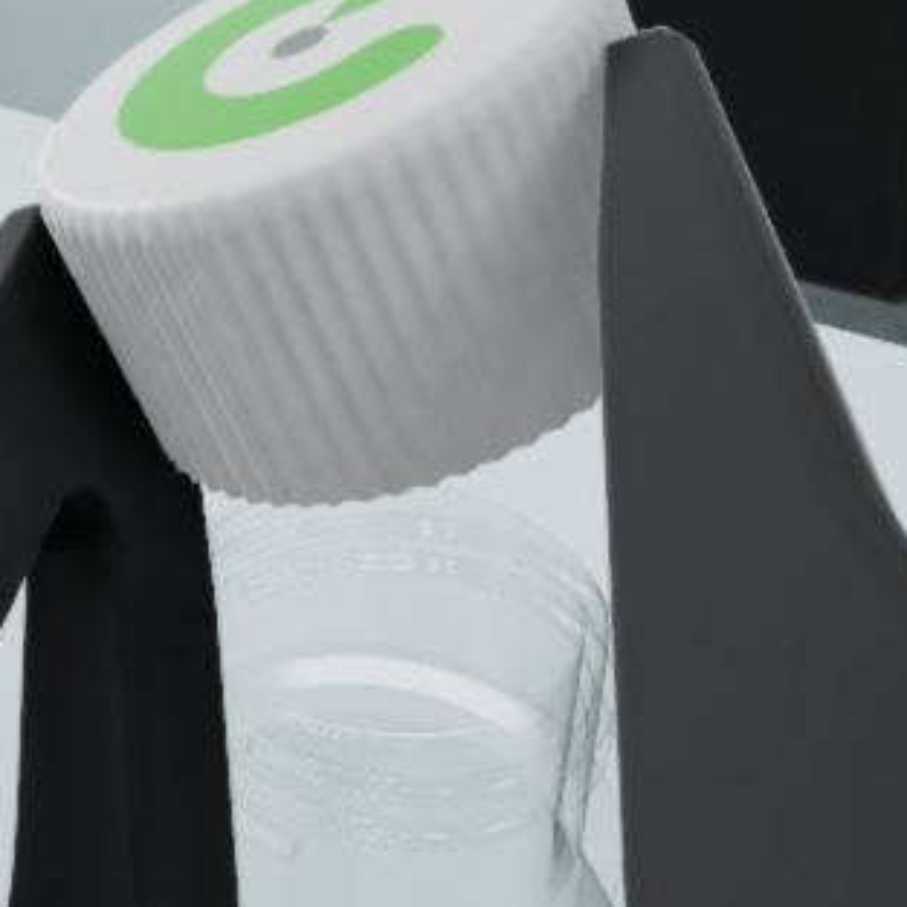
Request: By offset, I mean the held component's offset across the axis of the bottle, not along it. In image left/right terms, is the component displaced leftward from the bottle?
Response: No
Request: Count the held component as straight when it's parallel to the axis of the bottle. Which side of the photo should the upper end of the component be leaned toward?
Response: The right.
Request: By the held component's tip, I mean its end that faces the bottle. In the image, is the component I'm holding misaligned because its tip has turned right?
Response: Yes
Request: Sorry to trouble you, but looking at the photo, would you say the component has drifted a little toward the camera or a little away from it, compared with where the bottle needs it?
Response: toward
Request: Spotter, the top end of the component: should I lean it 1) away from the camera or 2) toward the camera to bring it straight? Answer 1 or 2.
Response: 1
